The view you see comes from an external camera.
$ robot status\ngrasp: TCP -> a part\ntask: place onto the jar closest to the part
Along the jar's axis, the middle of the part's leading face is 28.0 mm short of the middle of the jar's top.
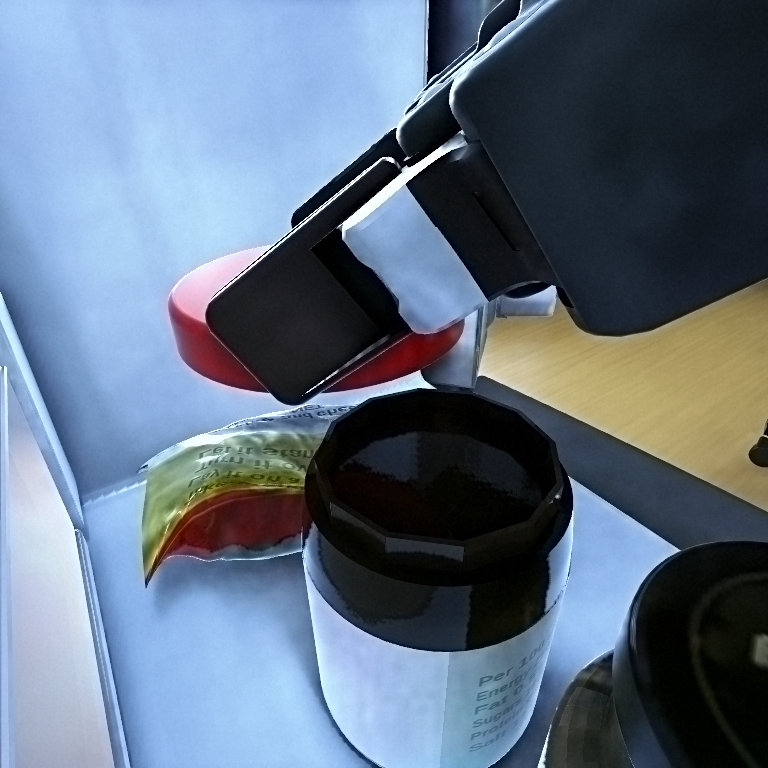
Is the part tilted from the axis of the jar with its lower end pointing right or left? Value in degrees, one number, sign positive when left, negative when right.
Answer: -1

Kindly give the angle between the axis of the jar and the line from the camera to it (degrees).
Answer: 52

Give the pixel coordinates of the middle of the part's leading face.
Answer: (323, 321)

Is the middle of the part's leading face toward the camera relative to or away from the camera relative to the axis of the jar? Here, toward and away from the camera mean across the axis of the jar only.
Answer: away

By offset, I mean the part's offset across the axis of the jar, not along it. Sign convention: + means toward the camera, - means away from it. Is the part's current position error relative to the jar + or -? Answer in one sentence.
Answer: The error is -.

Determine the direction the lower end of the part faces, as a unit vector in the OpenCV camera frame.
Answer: [0.03, 0.85, 0.52]

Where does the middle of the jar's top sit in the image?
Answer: (436, 450)

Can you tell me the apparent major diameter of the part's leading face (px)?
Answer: 287

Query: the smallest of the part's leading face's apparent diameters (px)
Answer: 118

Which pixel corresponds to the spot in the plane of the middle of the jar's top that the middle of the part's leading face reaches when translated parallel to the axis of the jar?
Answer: (332, 421)

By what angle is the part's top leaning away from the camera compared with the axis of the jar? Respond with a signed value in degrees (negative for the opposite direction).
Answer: -1

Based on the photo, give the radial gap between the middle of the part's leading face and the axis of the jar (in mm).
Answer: 29
